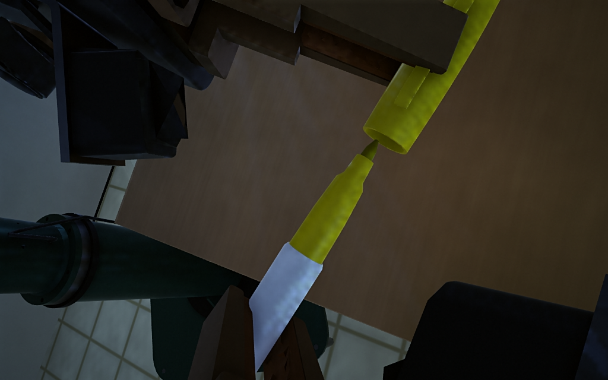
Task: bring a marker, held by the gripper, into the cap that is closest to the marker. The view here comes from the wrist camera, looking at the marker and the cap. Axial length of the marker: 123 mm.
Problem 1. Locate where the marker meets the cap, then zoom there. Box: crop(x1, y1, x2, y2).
crop(310, 100, 450, 240)
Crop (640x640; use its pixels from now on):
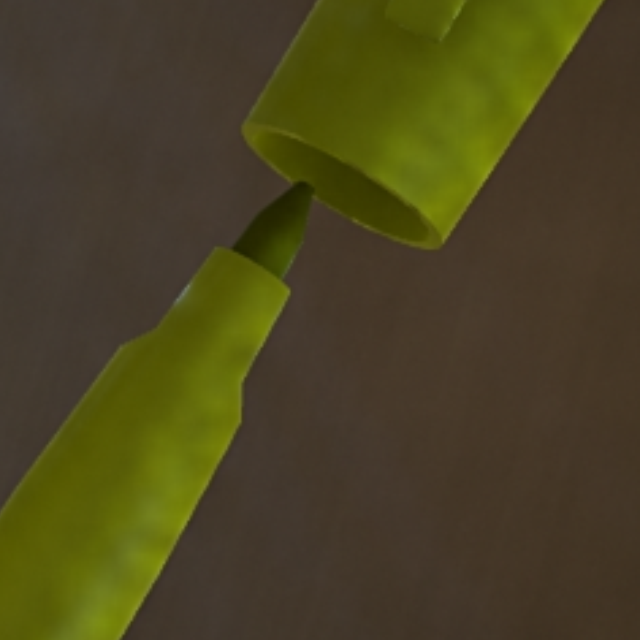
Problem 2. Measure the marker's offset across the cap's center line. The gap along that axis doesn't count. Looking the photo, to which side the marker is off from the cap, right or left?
Left
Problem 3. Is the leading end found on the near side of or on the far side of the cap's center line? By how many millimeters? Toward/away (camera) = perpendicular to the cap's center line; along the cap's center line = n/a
far side, 3.3 mm
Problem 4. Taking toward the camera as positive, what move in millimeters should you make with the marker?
3.3 mm
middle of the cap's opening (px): (340, 187)
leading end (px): (307, 185)
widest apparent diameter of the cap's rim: 203 px
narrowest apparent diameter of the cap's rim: 44 px
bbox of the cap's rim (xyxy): [254, 131, 430, 241]
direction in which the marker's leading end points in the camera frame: [0.54, -0.84, 0.02]
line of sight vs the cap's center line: 78 degrees
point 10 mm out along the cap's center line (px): (246, 335)
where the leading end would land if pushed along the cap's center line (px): (308, 182)
